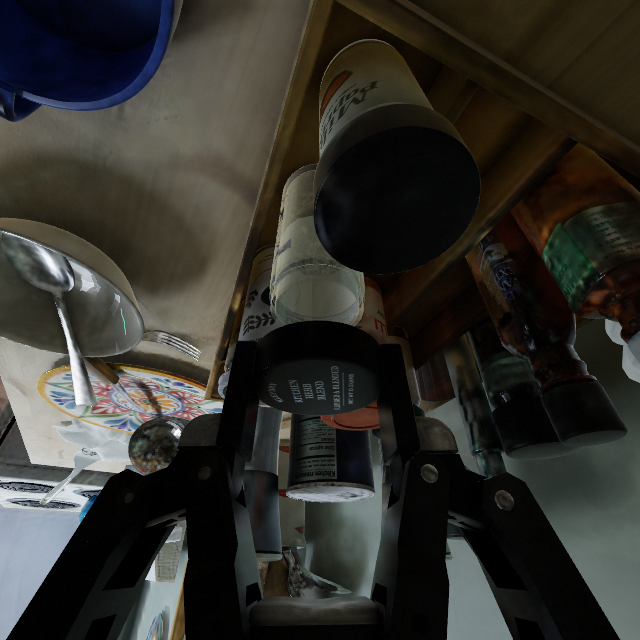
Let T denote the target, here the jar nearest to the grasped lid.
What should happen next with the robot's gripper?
Move the grasped lid 0.7 mm left and 8.8 mm farther from the camera. Then slide it straight on.

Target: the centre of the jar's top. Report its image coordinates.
(317, 311)

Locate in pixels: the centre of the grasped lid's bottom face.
(318, 358)

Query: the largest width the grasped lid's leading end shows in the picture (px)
127 px

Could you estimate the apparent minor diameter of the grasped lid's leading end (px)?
66 px

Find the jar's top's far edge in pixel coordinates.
(316, 338)

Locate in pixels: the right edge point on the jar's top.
(363, 312)

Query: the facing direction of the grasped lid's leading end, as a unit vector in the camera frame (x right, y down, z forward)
[0.00, -0.79, 0.61]

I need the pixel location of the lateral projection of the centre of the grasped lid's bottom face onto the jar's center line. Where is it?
(316, 369)

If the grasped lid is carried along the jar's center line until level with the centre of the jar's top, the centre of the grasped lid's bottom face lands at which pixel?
(318, 299)
